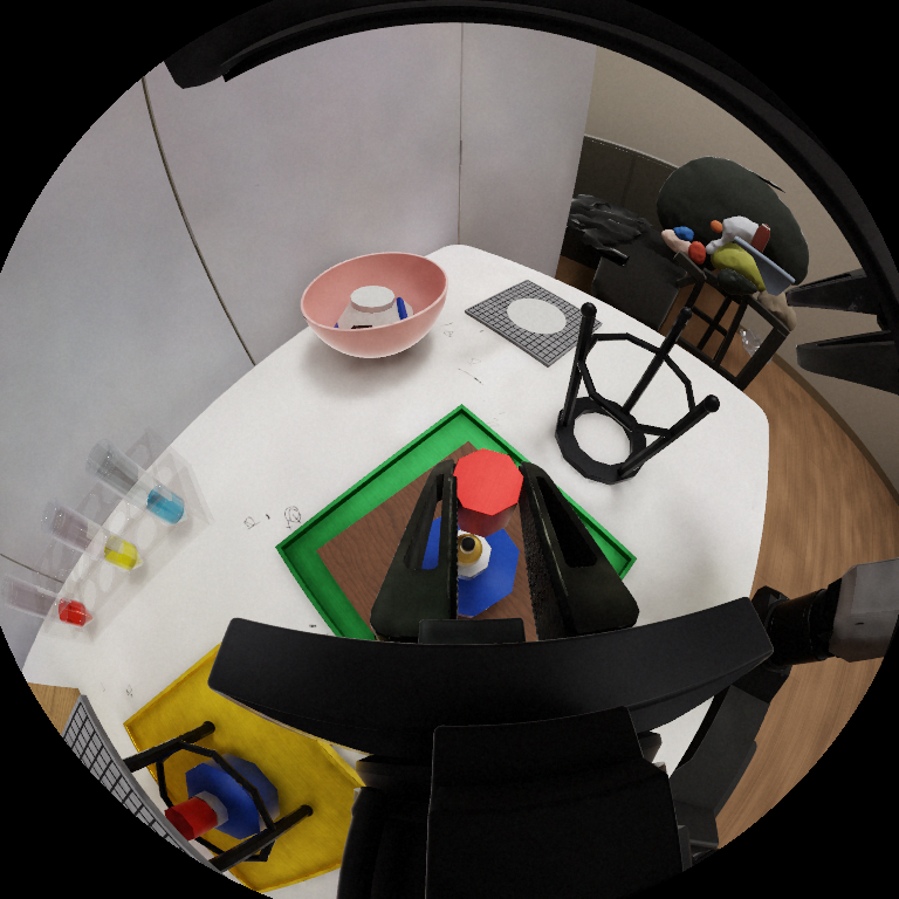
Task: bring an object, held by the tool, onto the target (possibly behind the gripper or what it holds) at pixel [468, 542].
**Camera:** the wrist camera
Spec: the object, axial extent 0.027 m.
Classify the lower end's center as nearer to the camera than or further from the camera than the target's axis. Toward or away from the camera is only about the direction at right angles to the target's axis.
Further

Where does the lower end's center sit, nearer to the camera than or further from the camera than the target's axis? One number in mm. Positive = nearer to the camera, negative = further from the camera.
-9

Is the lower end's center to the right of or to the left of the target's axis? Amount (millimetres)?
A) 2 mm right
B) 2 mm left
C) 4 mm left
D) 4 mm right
A

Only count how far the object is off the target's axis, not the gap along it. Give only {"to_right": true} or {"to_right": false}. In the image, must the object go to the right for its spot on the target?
{"to_right": false}

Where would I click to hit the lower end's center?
(481, 508)

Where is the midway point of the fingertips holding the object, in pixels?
(484, 473)

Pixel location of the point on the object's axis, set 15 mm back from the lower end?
(484, 493)

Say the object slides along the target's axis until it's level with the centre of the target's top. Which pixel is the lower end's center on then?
(476, 527)
